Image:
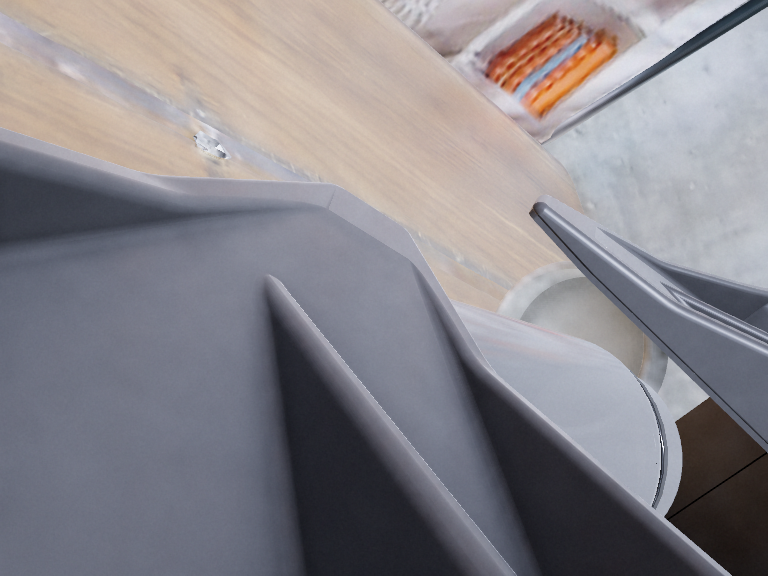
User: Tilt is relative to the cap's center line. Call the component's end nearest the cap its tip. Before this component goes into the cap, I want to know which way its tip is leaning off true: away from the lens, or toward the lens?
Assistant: Toward the lens
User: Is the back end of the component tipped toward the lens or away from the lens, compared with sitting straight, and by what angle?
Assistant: Away from the lens, 6°
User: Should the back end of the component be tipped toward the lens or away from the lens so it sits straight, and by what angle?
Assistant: Toward the lens, 6°
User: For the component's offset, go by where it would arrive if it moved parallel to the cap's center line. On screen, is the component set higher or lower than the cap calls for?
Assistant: lower
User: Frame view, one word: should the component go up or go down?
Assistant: up
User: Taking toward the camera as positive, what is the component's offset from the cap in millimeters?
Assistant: 18.1 mm
